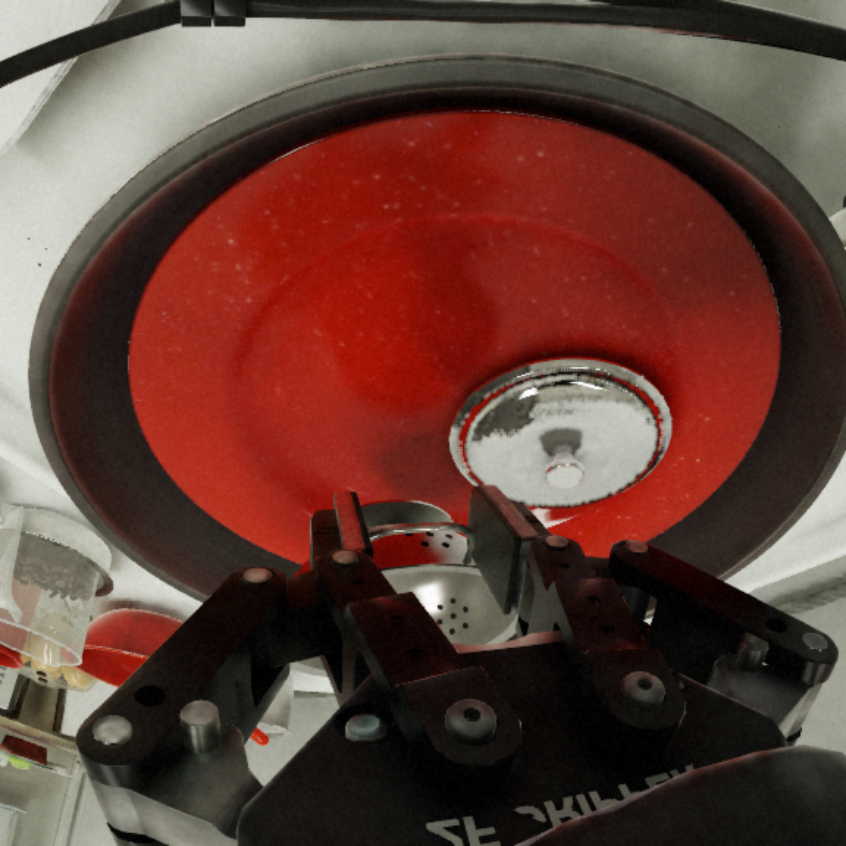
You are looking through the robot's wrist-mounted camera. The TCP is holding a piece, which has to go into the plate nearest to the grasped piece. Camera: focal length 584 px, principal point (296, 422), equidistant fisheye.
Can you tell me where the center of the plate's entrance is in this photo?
(461, 445)
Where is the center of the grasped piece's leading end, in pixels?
(385, 541)
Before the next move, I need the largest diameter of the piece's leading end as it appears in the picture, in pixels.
142 px
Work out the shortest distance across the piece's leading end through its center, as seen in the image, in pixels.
74 px
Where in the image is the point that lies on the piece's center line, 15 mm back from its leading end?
(389, 574)
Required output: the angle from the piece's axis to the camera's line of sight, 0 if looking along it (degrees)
59°
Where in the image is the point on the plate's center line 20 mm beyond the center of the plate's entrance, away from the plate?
(463, 488)
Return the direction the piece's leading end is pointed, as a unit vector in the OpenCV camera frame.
[-0.02, -0.72, 0.69]
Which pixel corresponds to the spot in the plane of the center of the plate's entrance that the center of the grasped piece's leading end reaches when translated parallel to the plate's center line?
(388, 486)
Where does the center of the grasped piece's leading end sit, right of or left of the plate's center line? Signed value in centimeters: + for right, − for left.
-2.97
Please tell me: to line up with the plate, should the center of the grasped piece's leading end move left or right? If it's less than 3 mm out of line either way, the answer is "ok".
right
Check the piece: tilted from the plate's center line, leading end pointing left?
yes
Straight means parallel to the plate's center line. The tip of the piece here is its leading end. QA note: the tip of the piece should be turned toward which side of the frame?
Right
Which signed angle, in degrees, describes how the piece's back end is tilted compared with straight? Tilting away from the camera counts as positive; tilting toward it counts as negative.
-2°
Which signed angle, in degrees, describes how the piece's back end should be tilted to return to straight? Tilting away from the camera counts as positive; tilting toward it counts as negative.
+2°
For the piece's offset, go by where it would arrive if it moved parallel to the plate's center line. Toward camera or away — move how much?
27.3 mm toward the camera.
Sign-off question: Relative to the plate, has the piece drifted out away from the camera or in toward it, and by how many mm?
Out away from the camera, 27.3 mm
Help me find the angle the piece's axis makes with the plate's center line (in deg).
10°
